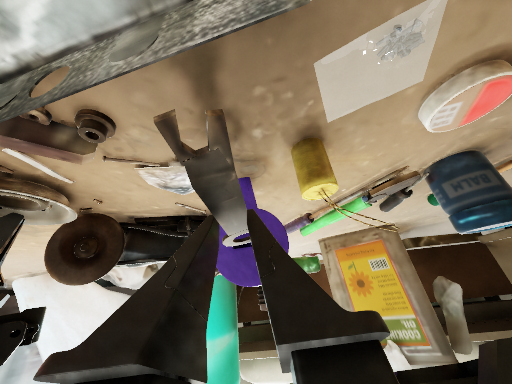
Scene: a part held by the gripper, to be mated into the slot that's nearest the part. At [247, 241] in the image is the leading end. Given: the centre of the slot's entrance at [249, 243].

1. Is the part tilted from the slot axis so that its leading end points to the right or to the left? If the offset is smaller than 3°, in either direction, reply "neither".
neither

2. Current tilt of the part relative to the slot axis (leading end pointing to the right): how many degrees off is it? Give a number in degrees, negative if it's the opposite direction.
-1.3

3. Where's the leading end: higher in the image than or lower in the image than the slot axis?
Lower

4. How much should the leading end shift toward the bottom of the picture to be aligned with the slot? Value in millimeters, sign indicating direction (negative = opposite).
-4.2

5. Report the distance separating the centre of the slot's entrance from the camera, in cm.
21.6 cm

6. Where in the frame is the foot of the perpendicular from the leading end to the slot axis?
[245, 236]

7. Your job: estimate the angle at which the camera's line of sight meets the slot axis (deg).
13.6°

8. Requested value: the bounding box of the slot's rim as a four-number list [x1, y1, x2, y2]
[232, 237, 267, 249]

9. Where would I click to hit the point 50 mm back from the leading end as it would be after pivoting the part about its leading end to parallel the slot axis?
[238, 225]

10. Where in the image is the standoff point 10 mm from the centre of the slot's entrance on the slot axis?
[248, 241]

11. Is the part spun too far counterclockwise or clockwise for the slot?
Counterclockwise

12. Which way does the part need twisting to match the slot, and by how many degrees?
Clockwise, 11.4°

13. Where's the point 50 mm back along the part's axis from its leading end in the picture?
[239, 224]

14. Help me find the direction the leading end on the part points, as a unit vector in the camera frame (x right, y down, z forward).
[0.07, 0.47, 0.88]

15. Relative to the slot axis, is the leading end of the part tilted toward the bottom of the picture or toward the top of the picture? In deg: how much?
Down, 1.2°

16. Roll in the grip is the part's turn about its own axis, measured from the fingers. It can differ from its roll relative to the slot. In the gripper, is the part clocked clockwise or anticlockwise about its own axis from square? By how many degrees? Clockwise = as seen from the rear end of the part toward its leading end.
Anticlockwise, 11.0°

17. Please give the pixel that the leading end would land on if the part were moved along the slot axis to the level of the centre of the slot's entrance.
[251, 247]
